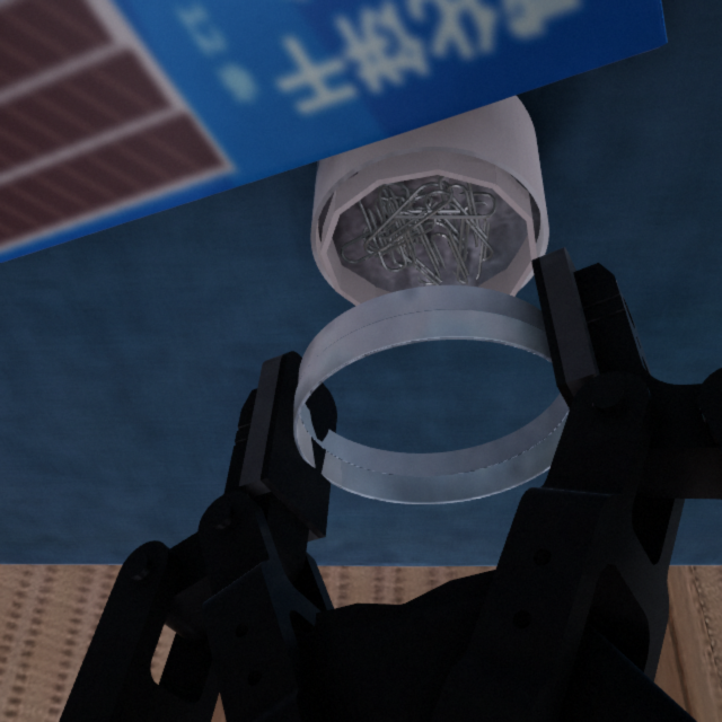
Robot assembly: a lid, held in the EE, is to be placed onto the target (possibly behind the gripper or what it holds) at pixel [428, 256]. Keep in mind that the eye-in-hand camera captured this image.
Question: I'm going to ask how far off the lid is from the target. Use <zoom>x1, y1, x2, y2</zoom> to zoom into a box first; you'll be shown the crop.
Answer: <zoom>240, 110, 690, 560</zoom>
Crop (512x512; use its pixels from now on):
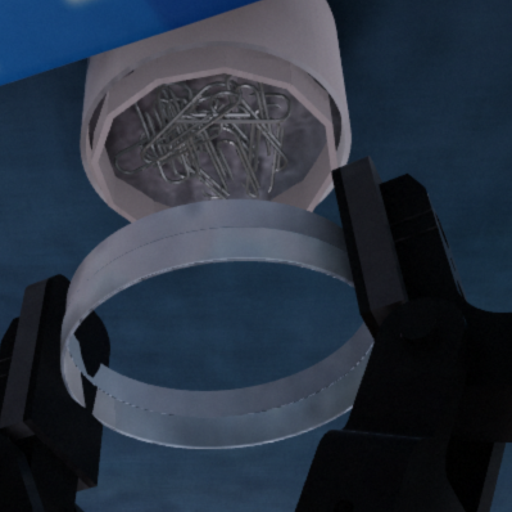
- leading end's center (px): [219, 306]
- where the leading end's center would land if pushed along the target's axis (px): [216, 176]
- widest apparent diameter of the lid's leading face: 310 px
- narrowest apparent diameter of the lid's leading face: 189 px
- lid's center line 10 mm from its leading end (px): [224, 351]
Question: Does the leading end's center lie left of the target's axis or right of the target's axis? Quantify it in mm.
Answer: 0.3 mm right
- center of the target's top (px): [214, 166]
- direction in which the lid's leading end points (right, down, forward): [-0.03, -0.77, 0.63]
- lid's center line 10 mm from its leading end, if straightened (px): [221, 351]
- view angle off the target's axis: 44°
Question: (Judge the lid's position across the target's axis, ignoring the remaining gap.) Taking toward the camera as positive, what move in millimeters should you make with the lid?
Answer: 2.9 mm
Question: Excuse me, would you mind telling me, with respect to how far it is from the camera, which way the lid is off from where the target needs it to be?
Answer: Too far from the camera
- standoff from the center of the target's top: 34.1 mm
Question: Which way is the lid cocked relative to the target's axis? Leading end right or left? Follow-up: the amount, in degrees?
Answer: 4° left
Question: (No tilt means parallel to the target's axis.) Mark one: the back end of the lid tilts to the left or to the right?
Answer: right
